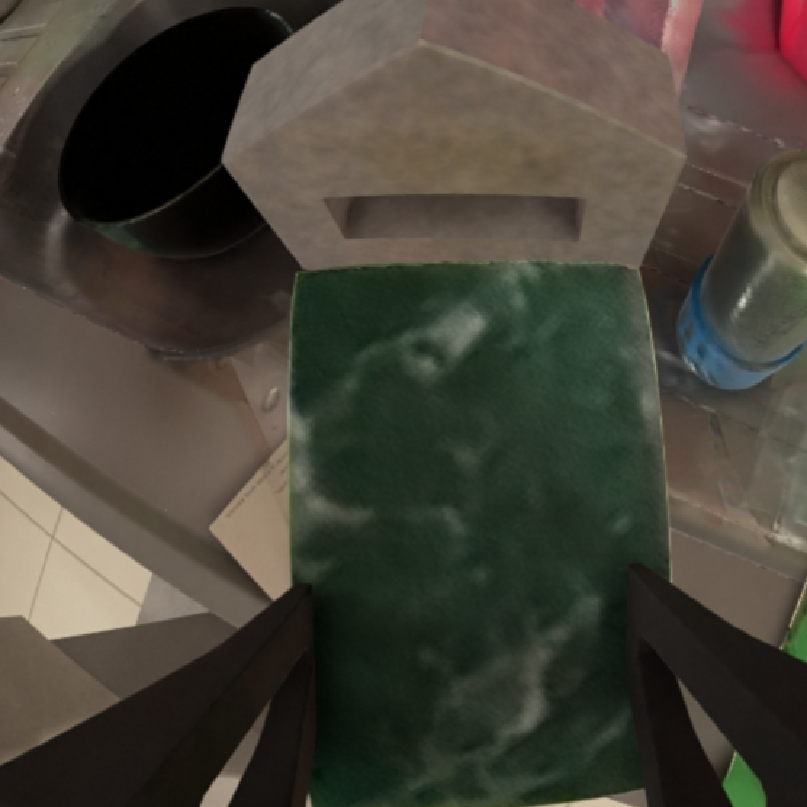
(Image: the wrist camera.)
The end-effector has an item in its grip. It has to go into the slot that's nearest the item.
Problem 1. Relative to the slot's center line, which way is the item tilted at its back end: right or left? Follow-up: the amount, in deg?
right, 6°

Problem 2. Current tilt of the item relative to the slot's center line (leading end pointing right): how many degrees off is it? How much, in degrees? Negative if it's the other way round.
-6

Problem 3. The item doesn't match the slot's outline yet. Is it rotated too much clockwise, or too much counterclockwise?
It's rotated too much clockwise.

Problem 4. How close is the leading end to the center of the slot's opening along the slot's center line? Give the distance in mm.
35.5 mm

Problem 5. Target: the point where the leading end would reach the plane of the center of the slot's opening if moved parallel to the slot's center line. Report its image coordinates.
x=475, y=157

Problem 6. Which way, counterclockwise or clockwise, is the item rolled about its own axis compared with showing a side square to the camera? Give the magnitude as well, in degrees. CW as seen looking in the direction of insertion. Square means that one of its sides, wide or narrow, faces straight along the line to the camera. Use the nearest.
clockwise, 4°

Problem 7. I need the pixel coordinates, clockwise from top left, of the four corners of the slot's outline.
x=321, y=198, x=587, y=198, x=578, y=242, x=345, y=239

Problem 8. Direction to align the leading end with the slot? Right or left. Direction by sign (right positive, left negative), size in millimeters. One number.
-4.3

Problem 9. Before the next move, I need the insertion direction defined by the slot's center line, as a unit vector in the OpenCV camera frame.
[0.07, -0.98, 0.18]

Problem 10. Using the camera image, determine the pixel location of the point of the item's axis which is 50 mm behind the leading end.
x=477, y=505

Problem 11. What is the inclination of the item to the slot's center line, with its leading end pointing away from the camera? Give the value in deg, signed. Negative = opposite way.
-1

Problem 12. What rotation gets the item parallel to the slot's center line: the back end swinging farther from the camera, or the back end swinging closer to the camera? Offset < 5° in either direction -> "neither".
neither

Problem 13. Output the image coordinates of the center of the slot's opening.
x=455, y=217

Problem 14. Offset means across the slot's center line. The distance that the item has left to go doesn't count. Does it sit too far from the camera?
No.

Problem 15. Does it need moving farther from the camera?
Yes.

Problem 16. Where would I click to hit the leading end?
x=467, y=281

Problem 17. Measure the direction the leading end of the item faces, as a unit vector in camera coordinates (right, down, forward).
[-0.04, -0.99, 0.16]

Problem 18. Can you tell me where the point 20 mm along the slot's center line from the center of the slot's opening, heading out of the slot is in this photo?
x=450, y=276

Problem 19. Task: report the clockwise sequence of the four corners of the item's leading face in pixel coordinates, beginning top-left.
x=295, y=265, x=639, y=260, x=608, y=300, x=317, y=306
